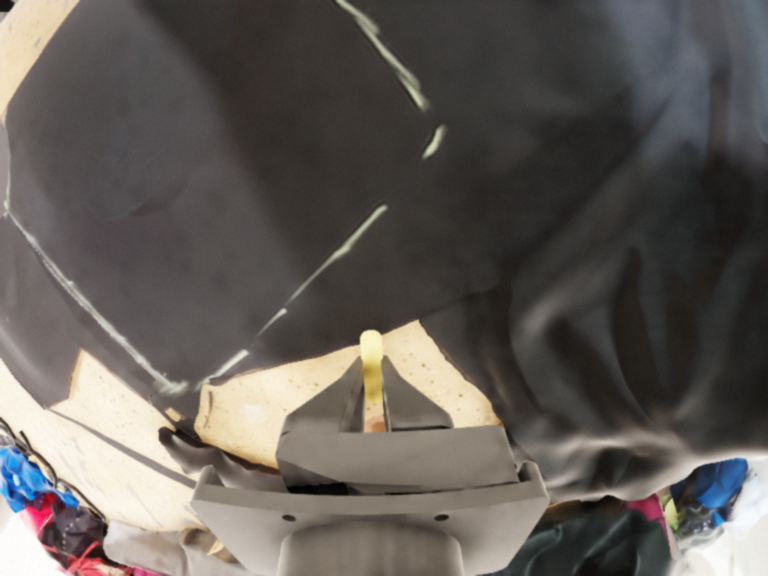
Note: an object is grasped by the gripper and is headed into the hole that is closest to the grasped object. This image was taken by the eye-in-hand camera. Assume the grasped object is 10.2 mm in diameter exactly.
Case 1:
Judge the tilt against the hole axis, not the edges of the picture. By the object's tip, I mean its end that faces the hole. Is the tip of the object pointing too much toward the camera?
Yes
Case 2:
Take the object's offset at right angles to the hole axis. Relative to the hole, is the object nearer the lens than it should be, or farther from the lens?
Farther
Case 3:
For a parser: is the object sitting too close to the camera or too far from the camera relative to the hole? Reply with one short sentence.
It is too far from the camera.
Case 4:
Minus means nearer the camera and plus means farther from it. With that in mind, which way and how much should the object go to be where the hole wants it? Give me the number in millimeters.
-1.5 mm
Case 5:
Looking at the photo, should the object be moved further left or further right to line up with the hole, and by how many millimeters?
Further right, 2.4 mm
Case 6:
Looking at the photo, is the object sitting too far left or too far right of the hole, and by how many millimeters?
Too far left, 2.4 mm
